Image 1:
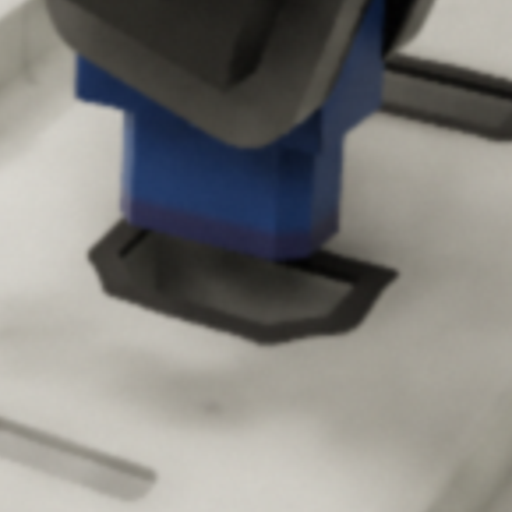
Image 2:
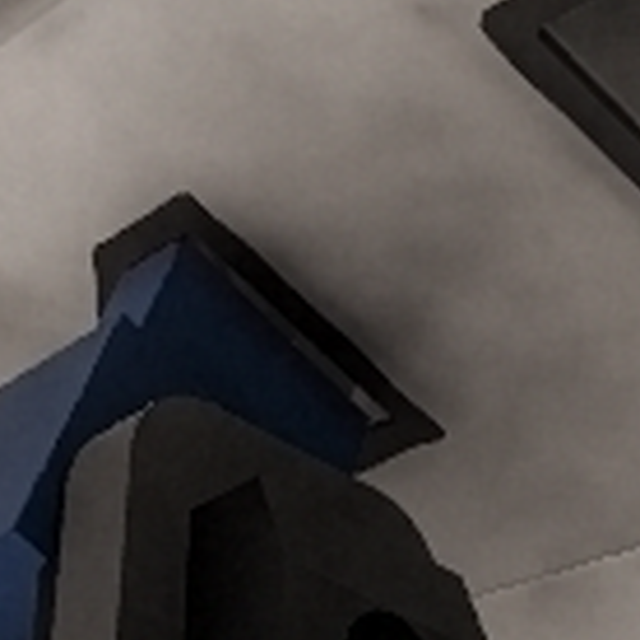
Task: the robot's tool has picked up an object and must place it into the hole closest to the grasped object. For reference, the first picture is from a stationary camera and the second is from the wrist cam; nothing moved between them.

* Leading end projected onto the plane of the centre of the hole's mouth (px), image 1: (222, 254)
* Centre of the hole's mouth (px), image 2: (242, 349)
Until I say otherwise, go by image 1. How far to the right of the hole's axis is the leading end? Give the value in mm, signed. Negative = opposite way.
0
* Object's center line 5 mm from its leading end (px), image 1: (224, 167)
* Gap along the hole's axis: 3 mm
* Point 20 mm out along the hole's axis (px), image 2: (124, 606)
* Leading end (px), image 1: (222, 225)
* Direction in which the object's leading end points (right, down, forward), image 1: [0.00, 0.96, 0.27]
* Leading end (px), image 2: (236, 352)
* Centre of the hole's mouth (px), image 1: (225, 274)
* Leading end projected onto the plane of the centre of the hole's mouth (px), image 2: (251, 321)
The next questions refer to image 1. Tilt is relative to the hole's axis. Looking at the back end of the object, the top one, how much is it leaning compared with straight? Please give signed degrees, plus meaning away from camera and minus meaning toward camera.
+6.6°
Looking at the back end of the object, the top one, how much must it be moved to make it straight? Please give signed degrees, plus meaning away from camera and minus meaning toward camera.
-6.6°
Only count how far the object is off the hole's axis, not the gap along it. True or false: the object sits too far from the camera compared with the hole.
True
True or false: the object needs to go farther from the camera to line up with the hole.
False
